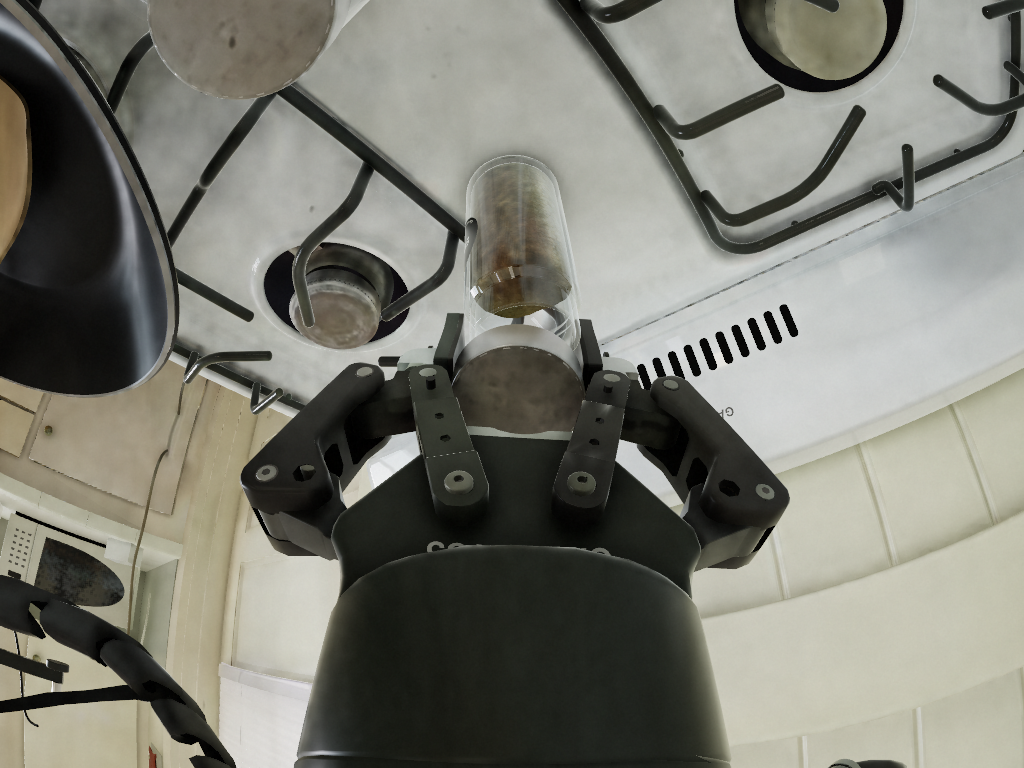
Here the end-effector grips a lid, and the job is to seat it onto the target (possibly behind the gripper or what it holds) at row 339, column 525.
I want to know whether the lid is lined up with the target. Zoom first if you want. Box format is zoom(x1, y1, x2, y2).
zoom(430, 220, 640, 430)
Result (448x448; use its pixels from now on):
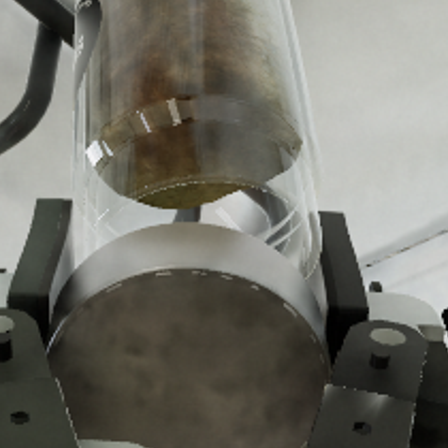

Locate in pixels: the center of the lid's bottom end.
(186, 342)

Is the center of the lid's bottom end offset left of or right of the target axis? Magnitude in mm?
3.9 mm left

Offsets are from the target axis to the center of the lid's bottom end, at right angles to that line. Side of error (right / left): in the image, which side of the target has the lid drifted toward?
Left

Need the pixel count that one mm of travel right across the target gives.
6.2

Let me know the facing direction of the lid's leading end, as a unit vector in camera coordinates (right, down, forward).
[0.02, -0.57, 0.82]

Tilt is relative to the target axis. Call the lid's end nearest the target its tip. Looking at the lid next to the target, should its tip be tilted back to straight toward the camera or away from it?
Its tip should be tilted back toward the camera.

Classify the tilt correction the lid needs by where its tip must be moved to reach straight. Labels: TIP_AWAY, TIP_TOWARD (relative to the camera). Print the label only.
TIP_TOWARD

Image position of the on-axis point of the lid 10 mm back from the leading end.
(186, 378)

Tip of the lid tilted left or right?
Right

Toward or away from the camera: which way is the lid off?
Away from the camera

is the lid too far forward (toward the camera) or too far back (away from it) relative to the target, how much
too far back, 7.9 mm

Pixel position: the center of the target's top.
(204, 255)

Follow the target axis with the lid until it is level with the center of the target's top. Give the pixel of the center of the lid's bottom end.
(182, 285)

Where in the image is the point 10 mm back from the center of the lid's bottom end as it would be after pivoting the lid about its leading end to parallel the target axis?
(190, 395)
